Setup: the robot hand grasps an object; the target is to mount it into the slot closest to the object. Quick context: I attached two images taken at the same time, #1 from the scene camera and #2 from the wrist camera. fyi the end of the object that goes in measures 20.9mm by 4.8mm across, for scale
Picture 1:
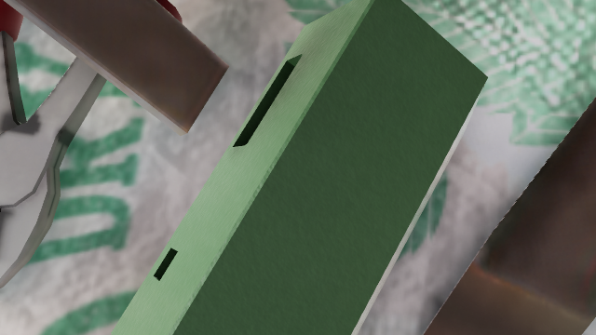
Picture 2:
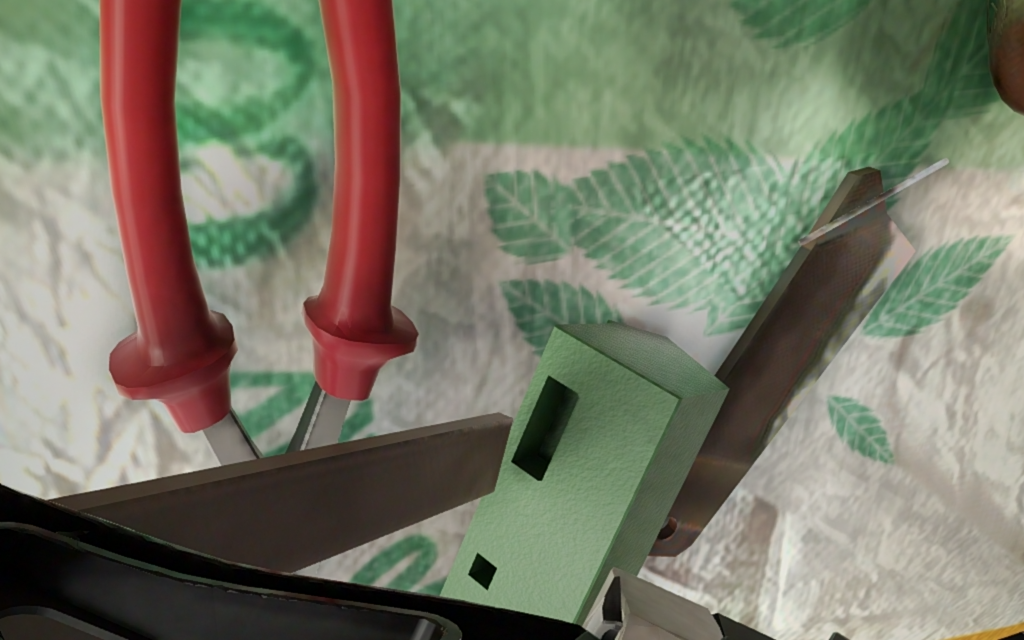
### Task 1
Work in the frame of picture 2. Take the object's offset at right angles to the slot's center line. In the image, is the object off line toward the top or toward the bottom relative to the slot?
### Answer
Toward the bottom
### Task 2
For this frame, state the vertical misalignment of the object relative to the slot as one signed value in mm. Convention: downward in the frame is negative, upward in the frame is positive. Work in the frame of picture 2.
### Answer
-3.3 mm
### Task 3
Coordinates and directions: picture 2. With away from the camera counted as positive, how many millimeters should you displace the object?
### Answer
-8.3 mm
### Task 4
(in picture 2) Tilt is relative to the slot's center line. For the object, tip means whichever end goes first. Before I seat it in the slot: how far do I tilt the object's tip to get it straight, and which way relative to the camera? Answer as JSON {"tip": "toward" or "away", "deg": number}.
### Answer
{"tip": "toward", "deg": 6.2}
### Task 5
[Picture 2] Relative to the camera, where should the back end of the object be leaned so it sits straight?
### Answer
Away from the camera
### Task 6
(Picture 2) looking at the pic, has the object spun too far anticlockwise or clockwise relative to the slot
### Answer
anticlockwise
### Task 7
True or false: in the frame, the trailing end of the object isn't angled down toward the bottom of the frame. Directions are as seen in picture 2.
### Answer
False
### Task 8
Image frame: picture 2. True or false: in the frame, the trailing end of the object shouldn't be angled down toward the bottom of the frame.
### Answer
True
